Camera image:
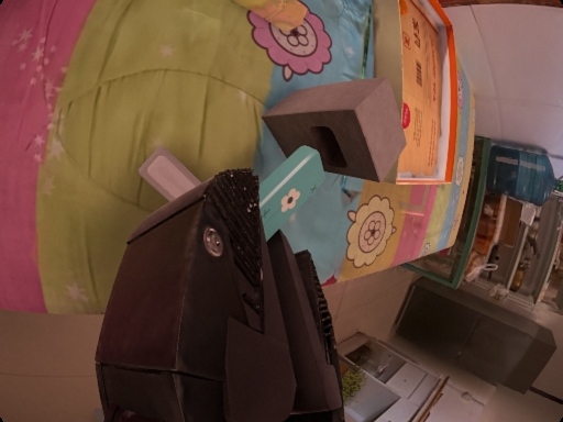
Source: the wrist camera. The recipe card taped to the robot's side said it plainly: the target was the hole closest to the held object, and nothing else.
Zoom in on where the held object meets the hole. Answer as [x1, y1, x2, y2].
[250, 90, 390, 230]
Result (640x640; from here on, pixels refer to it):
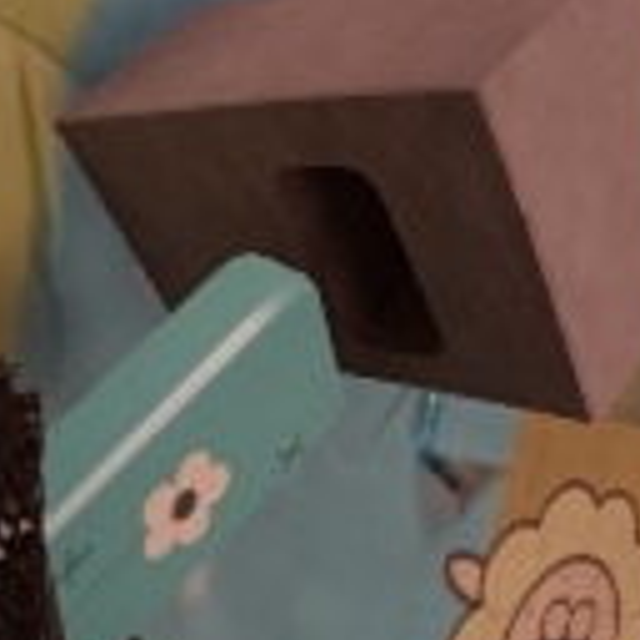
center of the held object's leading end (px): x=301, y=326
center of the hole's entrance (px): x=359, y=263
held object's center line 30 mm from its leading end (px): x=120, y=508
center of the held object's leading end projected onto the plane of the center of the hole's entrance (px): x=359, y=264
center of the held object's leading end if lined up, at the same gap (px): x=301, y=325
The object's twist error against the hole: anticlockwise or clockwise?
The twist error is clockwise.
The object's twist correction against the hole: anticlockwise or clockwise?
The twist correction is anticlockwise.
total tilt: 3 degrees
